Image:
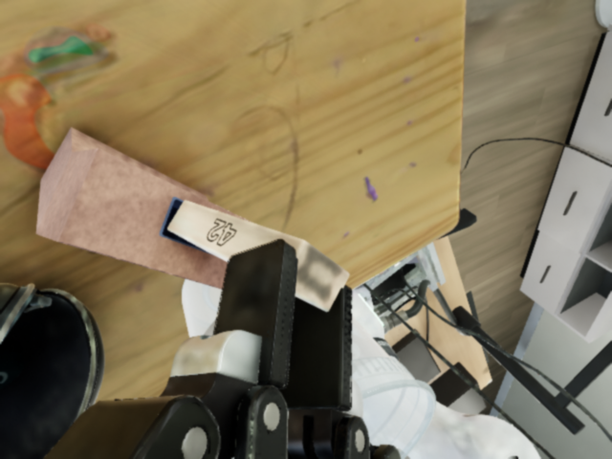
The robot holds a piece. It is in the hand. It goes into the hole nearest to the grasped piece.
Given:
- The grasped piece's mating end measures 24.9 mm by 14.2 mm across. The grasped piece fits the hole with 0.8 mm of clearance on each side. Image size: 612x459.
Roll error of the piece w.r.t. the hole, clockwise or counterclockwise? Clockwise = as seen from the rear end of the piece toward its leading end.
clockwise

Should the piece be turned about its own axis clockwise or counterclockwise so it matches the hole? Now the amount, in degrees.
counterclockwise, 8°

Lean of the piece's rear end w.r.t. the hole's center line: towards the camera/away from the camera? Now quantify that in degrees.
towards, 3°

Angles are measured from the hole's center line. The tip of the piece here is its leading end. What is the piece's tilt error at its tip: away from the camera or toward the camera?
The tip is off by 3° away from the camera.

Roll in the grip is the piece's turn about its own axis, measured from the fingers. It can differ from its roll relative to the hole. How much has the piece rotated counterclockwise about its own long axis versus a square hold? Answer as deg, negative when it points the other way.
1

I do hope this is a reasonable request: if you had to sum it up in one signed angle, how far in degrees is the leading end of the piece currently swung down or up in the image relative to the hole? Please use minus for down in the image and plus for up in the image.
+7°

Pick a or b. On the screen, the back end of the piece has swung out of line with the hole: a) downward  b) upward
a

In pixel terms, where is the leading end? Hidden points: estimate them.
(198, 227)

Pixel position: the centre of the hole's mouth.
(195, 227)

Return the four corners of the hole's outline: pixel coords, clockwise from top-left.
(175, 198), (224, 221), (213, 253), (161, 234)

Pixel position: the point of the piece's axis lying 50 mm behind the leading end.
(267, 257)

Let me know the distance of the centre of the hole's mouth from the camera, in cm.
17.6 cm

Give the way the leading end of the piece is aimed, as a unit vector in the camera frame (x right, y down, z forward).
[-0.67, -0.20, 0.72]

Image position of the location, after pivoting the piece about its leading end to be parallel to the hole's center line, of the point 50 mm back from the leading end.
(277, 239)

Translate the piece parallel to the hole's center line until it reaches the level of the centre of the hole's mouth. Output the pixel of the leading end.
(195, 227)

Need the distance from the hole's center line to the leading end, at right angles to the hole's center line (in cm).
0.02 cm
